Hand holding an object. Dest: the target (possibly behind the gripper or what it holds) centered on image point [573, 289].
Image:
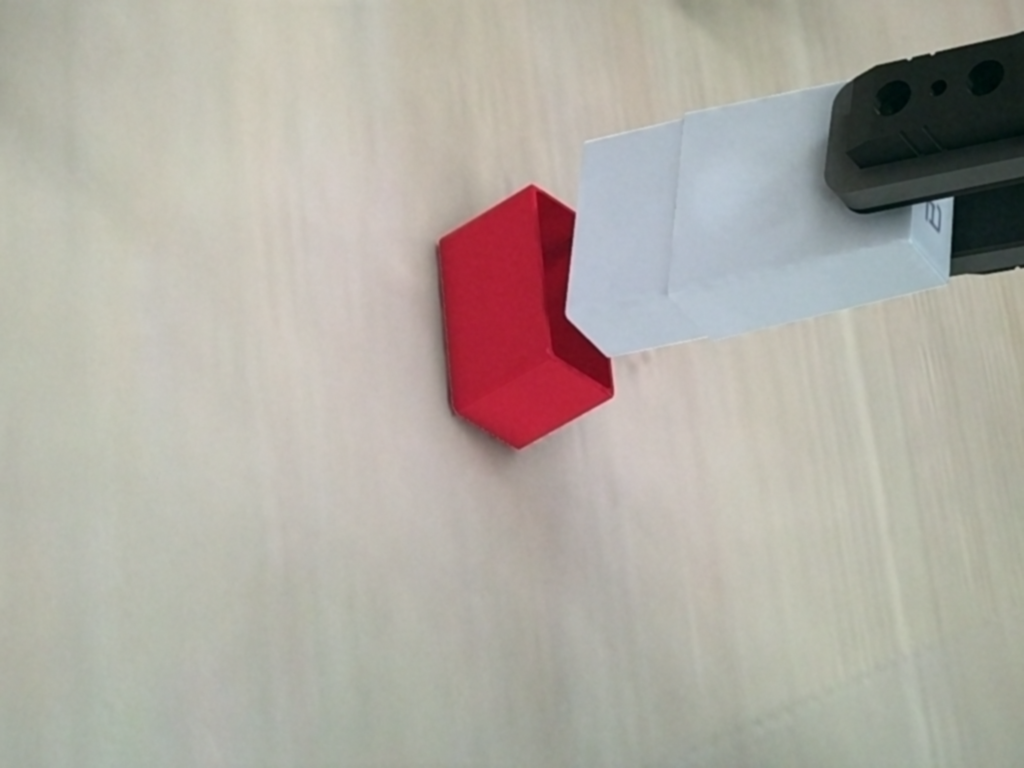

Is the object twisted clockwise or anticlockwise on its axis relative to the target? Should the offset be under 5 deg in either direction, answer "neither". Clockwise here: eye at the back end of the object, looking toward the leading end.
neither

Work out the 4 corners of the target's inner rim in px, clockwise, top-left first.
(534, 187), (593, 226), (612, 392), (551, 354)

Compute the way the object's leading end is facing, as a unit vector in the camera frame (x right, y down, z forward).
[-0.86, 0.17, 0.48]

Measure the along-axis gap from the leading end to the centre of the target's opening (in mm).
9.6 mm

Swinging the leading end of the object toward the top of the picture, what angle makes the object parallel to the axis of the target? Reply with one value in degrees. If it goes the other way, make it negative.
-16

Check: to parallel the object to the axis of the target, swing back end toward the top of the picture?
Yes

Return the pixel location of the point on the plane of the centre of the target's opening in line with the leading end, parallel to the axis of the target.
(552, 274)

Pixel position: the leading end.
(596, 249)

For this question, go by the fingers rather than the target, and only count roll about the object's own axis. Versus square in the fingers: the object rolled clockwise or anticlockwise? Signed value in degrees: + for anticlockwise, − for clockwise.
0

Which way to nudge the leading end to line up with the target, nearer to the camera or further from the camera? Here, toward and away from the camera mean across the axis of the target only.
Further

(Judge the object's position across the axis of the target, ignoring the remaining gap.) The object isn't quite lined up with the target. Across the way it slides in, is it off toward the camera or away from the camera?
toward

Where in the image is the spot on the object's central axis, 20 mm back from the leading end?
(702, 225)
